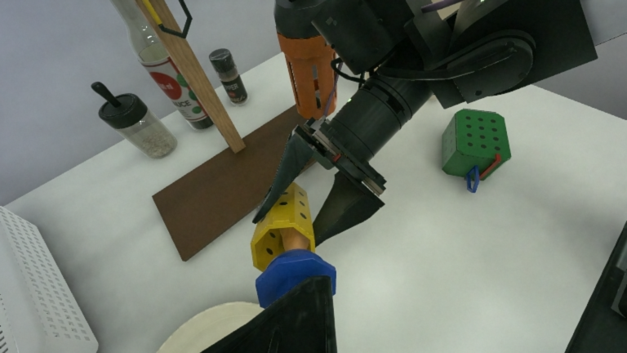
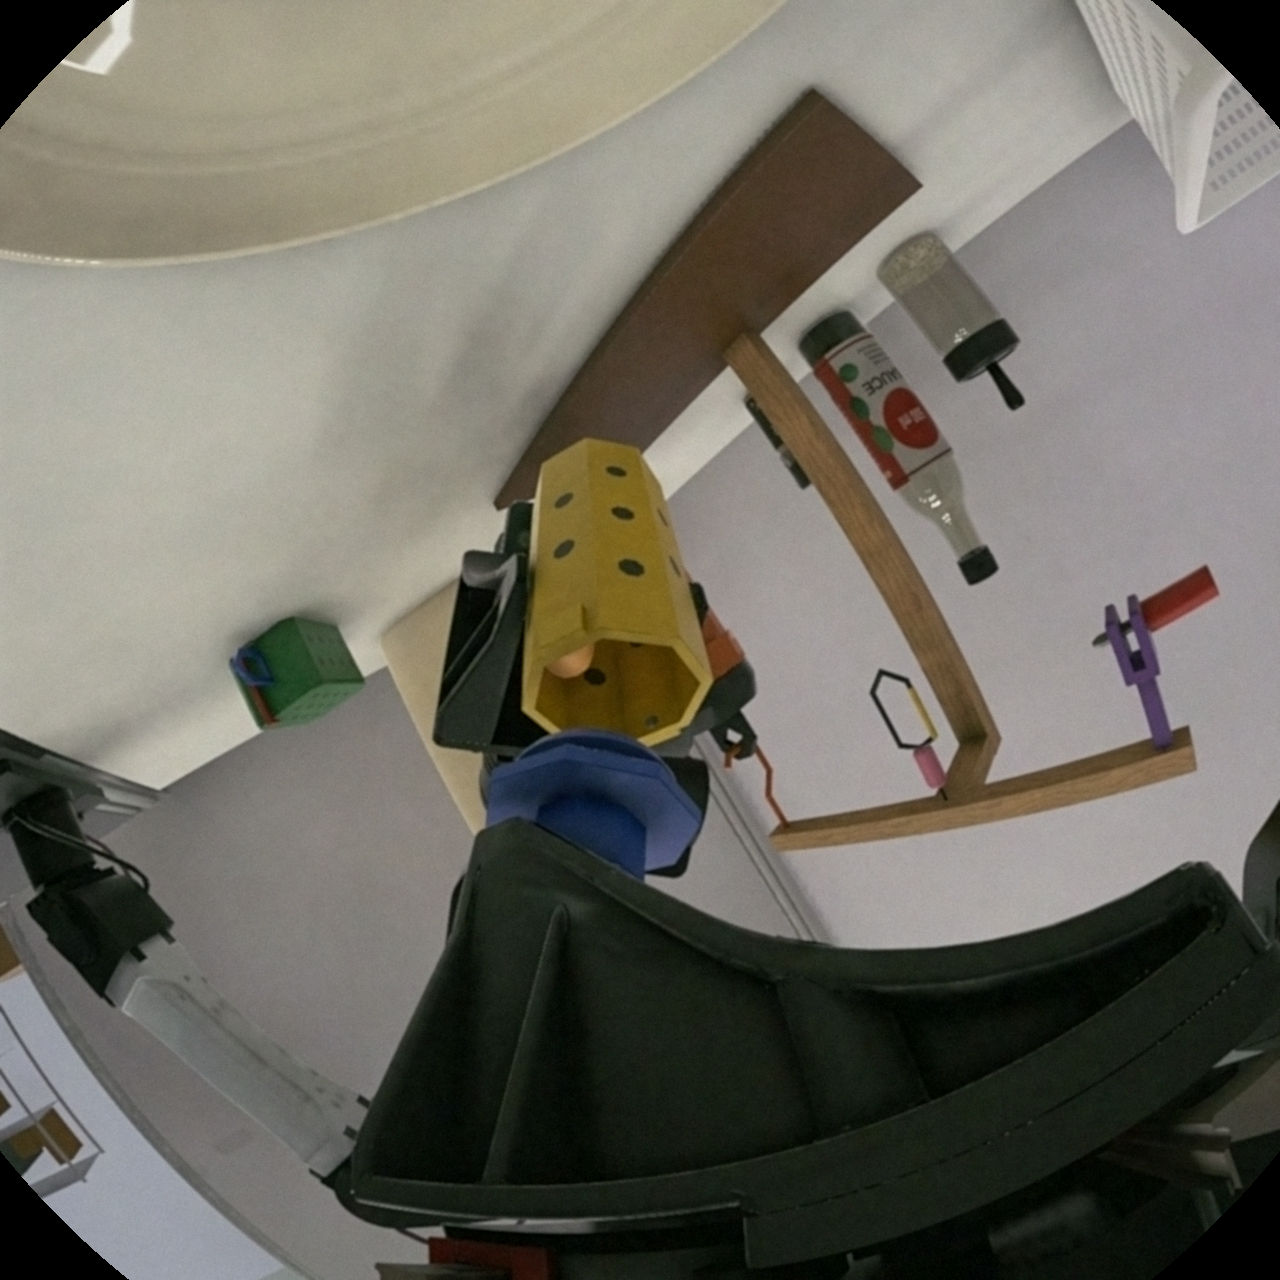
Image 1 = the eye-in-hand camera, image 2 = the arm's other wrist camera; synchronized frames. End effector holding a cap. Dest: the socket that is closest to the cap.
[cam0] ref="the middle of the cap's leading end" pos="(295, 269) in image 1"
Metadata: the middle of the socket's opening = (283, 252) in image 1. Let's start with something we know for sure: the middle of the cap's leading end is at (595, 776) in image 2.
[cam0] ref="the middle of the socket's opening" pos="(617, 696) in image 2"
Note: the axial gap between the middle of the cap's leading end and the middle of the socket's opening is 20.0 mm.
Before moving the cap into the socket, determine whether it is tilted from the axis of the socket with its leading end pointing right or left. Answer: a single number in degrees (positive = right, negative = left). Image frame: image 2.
9
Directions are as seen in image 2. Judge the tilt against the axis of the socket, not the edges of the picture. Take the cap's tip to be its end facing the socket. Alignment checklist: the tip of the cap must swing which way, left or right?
left
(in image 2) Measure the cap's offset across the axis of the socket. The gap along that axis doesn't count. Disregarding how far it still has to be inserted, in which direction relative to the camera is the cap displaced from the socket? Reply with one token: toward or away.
away
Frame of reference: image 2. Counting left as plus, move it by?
-7 mm
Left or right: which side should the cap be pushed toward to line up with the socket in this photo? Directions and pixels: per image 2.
right
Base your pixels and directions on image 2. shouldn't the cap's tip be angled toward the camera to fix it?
yes
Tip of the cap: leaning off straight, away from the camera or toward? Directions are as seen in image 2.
Away
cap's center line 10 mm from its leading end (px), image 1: (297, 282)
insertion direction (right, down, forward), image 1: [-0.09, -0.27, 0.96]
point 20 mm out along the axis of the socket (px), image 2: (624, 762)
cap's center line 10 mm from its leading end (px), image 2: (590, 810)
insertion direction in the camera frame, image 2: [-0.11, -0.71, 0.70]
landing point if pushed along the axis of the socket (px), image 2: (590, 710)
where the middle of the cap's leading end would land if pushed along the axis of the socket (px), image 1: (295, 250)
